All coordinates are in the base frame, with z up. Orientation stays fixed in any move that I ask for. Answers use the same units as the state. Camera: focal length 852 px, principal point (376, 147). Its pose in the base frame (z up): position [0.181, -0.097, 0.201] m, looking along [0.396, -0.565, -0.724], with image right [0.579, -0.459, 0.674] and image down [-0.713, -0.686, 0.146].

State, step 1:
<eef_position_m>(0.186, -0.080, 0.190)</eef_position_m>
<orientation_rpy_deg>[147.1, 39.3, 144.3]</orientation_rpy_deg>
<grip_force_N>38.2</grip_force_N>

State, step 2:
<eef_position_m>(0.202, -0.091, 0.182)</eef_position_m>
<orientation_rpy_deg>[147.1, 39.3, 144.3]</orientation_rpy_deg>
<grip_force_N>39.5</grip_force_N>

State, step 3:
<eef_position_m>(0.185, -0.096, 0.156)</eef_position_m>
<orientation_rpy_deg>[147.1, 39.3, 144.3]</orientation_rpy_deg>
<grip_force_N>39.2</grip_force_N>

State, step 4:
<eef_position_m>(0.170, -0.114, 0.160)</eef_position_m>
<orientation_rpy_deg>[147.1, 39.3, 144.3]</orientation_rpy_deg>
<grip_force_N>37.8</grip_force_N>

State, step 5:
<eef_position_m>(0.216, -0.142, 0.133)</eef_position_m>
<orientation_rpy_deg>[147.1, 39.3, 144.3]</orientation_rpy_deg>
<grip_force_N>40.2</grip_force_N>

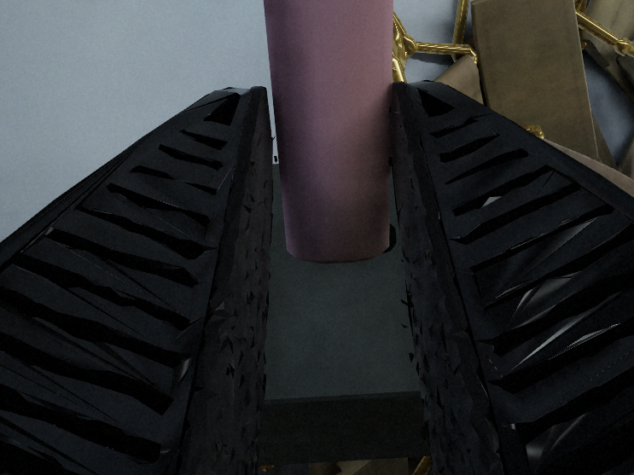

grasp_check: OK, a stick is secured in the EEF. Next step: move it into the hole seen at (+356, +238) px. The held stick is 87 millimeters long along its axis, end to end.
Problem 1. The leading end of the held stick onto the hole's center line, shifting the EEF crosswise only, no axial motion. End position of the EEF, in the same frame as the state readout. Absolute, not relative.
(0.230, -0.137, 0.125)
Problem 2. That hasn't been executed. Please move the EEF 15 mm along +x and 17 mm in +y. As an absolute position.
(0.231, -0.125, 0.133)
